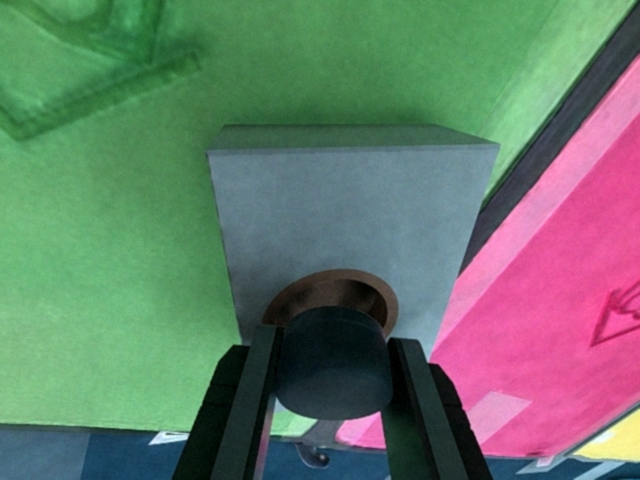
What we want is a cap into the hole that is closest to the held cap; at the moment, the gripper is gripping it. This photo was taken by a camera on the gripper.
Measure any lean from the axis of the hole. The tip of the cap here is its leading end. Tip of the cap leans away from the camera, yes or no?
No

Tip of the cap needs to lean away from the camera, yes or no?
Yes

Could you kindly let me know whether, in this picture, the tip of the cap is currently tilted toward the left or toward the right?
The tip is tilted toward the right.
